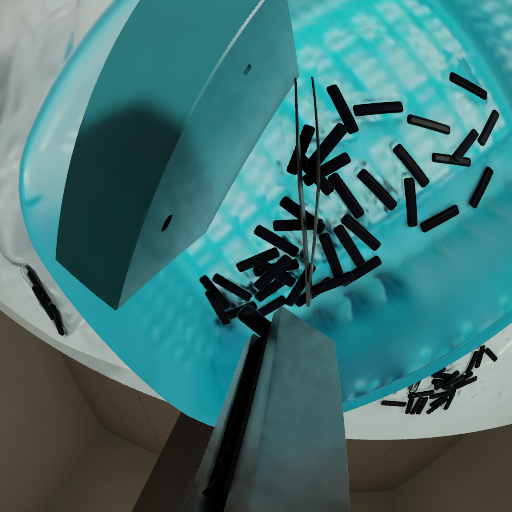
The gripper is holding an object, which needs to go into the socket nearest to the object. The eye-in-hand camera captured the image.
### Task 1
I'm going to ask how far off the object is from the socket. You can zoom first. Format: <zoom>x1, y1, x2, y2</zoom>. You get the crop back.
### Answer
<zoom>110, 190, 340, 420</zoom>
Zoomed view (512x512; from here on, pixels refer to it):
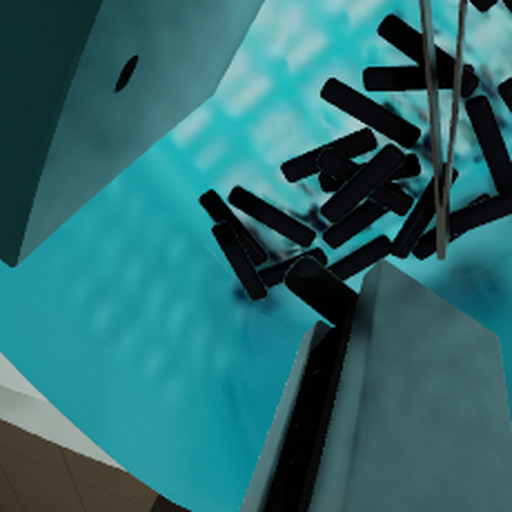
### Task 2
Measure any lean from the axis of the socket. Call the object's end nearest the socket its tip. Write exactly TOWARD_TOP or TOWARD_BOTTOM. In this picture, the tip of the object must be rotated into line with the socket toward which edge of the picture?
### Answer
TOWARD_BOTTOM
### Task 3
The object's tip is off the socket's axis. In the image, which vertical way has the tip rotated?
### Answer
Up
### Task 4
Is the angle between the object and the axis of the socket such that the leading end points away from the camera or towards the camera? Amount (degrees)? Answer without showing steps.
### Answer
away, 4°
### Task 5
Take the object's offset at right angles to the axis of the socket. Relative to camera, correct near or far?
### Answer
Far
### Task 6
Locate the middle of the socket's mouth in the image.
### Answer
(126,74)
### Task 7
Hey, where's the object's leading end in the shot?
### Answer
(291,266)
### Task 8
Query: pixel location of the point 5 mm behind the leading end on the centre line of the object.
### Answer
(322,290)
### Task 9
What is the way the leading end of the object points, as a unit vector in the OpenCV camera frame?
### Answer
[-0.77, -0.63, 0.04]
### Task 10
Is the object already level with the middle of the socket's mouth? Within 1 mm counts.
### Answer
no
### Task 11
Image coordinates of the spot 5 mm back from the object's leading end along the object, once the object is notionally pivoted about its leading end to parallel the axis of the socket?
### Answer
(324,286)
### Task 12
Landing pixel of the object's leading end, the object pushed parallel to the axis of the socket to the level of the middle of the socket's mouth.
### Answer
(80,127)
